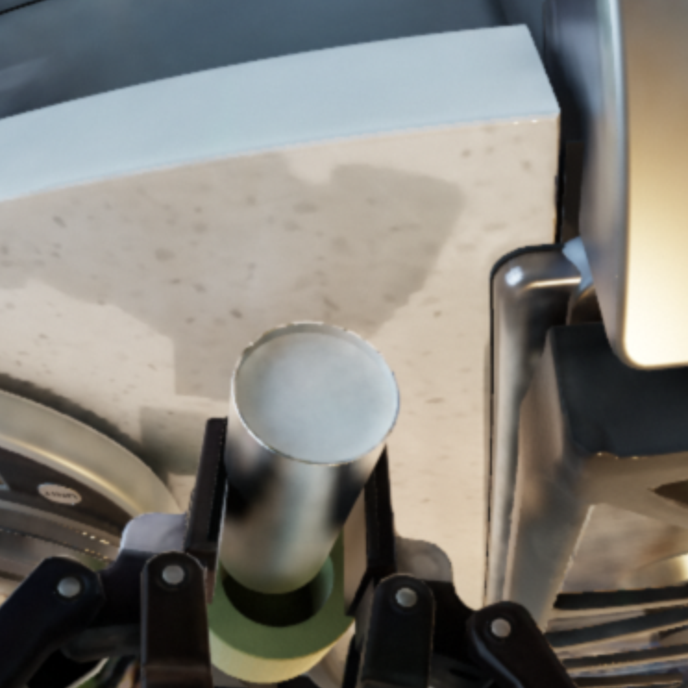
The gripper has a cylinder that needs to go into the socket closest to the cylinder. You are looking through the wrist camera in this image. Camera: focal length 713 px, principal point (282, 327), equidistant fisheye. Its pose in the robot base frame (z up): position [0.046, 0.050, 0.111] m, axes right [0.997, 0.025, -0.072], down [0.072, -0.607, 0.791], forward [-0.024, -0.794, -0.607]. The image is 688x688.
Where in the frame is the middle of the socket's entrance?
(277, 572)
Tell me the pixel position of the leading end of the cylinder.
(272, 541)
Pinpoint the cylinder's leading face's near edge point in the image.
(254, 590)
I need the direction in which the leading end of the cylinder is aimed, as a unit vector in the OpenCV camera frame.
[-0.12, 0.60, 0.79]
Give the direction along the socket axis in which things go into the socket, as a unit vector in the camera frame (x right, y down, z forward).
[-0.12, 0.60, 0.79]
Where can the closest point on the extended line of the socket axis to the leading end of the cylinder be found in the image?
(281, 561)
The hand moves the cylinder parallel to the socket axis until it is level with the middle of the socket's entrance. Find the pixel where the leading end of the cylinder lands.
(268, 552)
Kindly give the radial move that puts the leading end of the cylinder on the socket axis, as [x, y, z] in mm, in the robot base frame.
[3.1, -0.3, 5.8]
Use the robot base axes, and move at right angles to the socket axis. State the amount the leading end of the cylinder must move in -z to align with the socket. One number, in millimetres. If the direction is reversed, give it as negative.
-5.8
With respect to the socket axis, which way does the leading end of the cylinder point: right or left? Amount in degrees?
0°
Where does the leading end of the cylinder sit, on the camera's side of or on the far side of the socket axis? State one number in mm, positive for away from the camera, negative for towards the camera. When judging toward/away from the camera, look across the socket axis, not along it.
4.9
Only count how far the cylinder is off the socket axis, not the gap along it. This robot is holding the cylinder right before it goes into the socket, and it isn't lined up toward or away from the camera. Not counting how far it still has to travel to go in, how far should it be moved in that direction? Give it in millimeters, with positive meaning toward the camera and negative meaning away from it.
+4.9 mm
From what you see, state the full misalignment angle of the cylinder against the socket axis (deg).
0°
